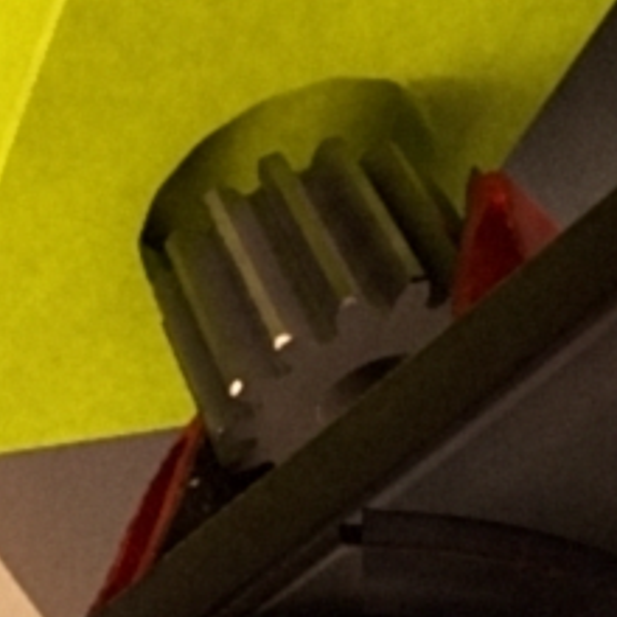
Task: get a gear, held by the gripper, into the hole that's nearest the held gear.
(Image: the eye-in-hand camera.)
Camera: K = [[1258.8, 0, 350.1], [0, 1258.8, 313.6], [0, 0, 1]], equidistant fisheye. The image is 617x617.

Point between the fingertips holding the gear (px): (350, 316)
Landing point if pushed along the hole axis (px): (273, 209)
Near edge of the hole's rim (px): (240, 111)
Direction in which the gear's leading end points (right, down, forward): [-0.39, -0.73, 0.56]

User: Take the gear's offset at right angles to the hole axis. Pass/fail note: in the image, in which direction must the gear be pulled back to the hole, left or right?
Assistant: Right

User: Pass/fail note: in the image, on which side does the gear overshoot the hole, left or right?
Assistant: Left
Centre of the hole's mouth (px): (292, 200)

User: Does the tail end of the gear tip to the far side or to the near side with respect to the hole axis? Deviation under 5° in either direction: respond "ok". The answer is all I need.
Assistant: Near side

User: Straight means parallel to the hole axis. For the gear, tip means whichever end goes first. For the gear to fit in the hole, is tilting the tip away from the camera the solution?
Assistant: No
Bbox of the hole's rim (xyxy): [138, 77, 436, 307]
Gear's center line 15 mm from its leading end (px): (341, 333)
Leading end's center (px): (299, 252)
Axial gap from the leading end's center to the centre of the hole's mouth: 8 mm
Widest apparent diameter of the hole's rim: 326 px
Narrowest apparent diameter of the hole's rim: 184 px
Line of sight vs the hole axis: 56°
